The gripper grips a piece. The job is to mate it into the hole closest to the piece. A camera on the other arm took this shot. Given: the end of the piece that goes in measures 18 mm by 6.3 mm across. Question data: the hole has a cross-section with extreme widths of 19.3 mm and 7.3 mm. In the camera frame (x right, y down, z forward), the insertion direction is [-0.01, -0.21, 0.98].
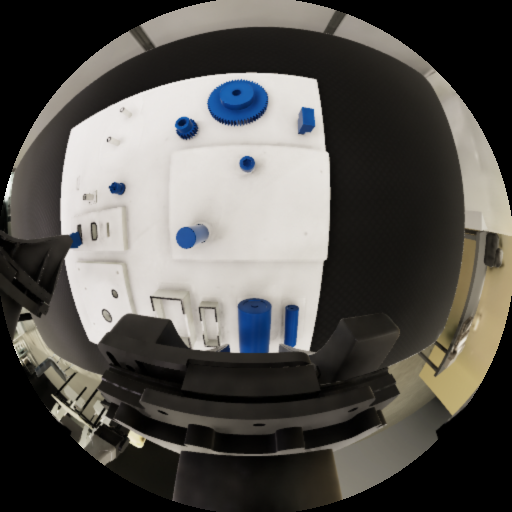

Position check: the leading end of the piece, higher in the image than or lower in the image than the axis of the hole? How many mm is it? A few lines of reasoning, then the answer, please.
Leading end at (79, 237), hole at (79, 233)
Gap along the axis ≈ 7.5 mm
Pushed straight in, it lands at (83, 237)
Its miss has a component of 4.6 px down in the image
Scale that way ≈ 0.74 px/mm
Offset = 4.6 / 0.74 = 6.2 mm
Answer: 6.2 mm lower
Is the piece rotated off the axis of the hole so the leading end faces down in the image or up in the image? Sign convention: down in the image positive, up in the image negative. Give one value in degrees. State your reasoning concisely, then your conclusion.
Leading end at (79, 237)
10 mm back along its center line: (74, 240)
If it were straight, that would be at (74, 239)
The difference has a component of 1.4 px down in the image
At about 0.79 px/mm, that's 1.4 / 0.79 = 1.8 mm
Its back end leans asin(1.8 / 10) = 10° that way, so its leading end points up in the image
Answer: -10
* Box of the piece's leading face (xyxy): [76, 230, 82, 244]
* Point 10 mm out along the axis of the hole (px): (74, 234)
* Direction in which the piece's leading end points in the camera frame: [0.00, -0.39, 0.92]
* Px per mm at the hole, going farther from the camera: 0.4
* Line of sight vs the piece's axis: 58°
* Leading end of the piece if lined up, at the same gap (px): (75, 234)
